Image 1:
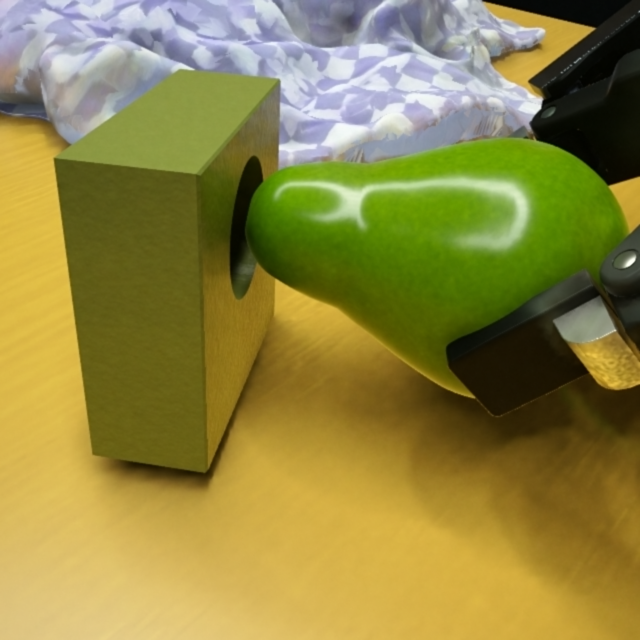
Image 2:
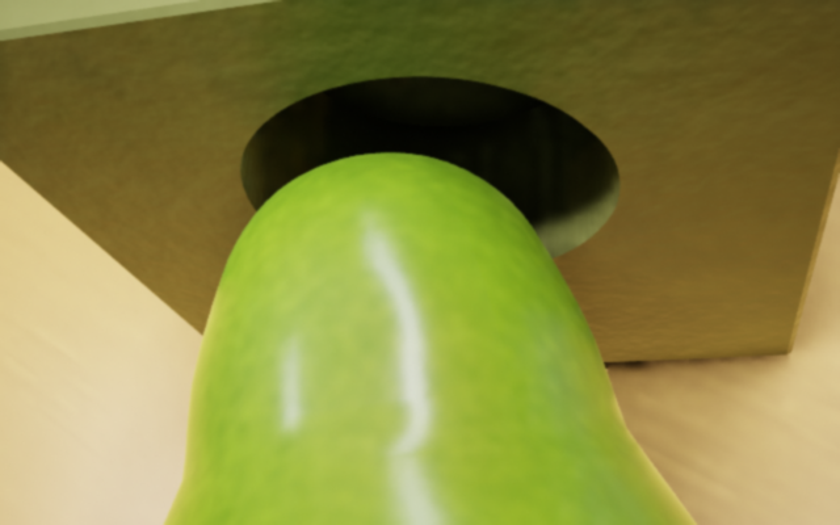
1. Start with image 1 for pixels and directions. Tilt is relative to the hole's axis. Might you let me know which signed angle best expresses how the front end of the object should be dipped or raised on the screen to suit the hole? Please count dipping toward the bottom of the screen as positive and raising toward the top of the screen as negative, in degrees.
+6°

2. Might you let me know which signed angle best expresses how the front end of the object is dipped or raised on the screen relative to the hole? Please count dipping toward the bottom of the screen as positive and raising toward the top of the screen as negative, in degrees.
-6°

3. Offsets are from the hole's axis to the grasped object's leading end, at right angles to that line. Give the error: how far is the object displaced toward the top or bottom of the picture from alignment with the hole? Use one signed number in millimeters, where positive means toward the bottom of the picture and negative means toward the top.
-4.0 mm

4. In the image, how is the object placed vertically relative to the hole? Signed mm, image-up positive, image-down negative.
+4.0 mm

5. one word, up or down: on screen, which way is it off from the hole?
up

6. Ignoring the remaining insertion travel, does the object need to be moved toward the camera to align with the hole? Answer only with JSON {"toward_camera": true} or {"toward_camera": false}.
{"toward_camera": false}

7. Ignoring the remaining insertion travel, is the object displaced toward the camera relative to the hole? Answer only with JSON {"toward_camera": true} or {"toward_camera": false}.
{"toward_camera": true}

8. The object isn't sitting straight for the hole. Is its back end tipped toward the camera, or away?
Away

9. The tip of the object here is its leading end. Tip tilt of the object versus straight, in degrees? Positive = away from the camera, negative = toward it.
-12°

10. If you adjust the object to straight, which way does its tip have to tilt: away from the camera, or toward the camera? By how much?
Away from the camera, 12 degrees
